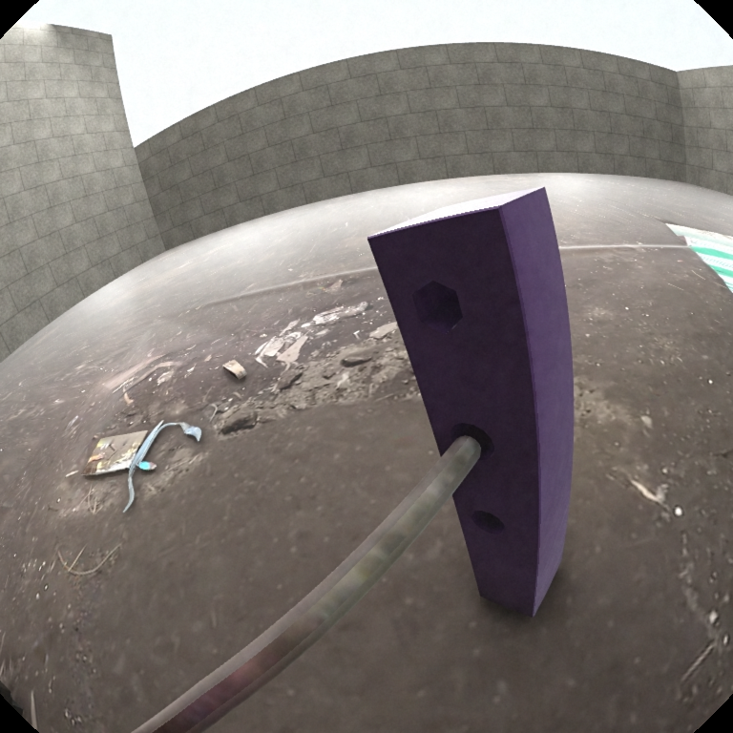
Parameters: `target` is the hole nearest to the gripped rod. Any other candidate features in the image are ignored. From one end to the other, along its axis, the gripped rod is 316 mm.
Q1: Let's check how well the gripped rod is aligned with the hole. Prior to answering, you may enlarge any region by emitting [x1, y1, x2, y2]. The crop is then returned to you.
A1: [410, 380, 530, 500]
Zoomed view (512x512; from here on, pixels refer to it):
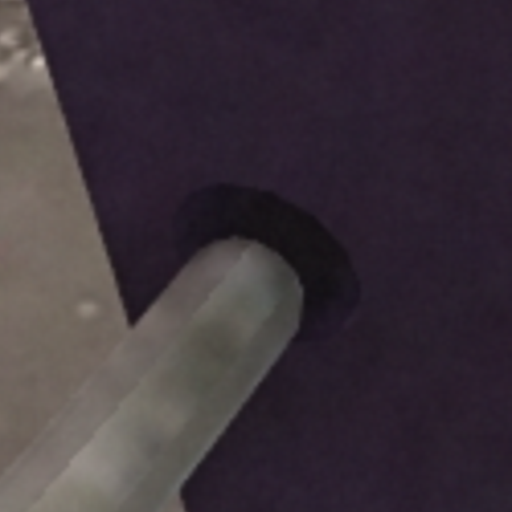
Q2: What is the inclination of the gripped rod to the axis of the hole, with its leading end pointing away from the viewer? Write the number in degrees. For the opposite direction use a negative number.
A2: 3.0
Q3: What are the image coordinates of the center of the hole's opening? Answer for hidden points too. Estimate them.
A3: (264, 265)
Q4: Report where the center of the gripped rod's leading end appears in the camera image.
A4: (260, 271)
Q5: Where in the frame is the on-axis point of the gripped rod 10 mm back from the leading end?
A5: (174, 385)
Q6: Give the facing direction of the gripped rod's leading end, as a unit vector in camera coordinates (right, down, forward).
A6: [0.65, -0.48, 0.59]
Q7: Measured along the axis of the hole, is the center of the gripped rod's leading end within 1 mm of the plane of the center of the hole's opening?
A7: yes
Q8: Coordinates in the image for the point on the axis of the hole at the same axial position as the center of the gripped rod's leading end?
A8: (259, 273)
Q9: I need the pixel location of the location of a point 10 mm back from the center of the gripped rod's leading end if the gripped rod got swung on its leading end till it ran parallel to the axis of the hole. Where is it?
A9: (174, 392)
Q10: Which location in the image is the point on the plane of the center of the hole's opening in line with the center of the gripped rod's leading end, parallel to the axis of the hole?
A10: (265, 264)
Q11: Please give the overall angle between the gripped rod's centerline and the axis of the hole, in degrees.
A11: 3.2°
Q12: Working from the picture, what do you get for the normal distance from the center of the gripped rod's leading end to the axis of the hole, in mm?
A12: 0.2 mm
